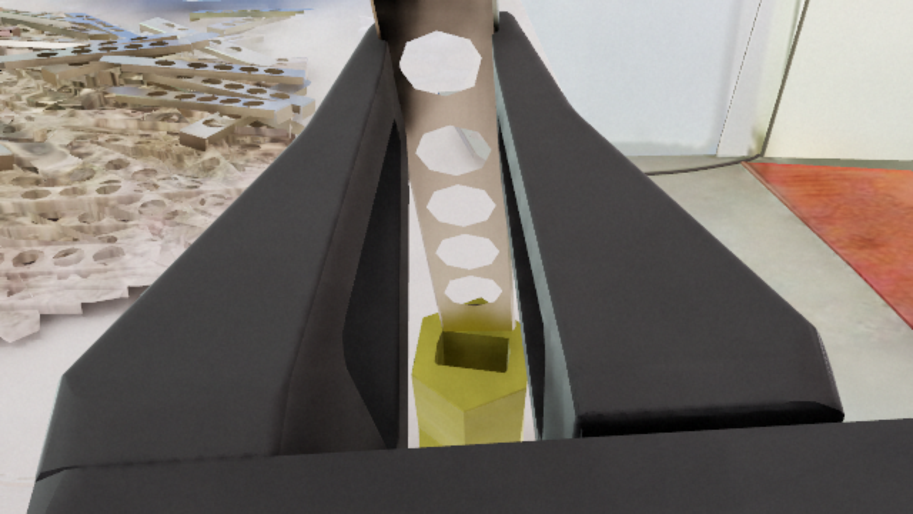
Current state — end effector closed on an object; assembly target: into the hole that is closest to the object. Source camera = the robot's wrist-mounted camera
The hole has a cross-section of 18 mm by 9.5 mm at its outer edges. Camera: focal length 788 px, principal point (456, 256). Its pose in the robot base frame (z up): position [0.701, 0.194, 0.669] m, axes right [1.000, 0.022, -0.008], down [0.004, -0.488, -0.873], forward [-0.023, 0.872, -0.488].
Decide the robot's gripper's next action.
Swing the object's back end 4° to the right, pivoting on its leading end. Twist it 6° clockwise, as seen from its back end. Shift the object 1.4 mm to the left and 3.5 mm nearer to the camera. Then slide it straight in.

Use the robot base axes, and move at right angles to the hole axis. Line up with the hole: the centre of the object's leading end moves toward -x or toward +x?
-x

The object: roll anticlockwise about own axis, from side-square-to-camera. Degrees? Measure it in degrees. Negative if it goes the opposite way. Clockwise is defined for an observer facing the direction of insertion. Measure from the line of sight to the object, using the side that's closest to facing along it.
-7

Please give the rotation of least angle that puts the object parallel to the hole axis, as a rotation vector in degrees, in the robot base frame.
[0, 4, 2]

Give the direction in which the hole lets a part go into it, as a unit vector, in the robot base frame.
[0.00, 0.43, -0.90]

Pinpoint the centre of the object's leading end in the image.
(478, 318)

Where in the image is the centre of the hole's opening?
(472, 351)

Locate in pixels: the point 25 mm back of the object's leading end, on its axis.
(471, 257)

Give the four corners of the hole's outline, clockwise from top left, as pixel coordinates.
(439, 330), (511, 338), (507, 373), (433, 364)

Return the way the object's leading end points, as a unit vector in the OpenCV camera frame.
[0.09, 0.57, 0.82]

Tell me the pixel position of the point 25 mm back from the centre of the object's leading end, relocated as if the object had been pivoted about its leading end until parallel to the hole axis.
(479, 256)

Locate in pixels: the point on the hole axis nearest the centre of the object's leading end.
(472, 331)

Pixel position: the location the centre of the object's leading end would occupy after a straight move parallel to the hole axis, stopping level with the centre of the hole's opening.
(478, 338)
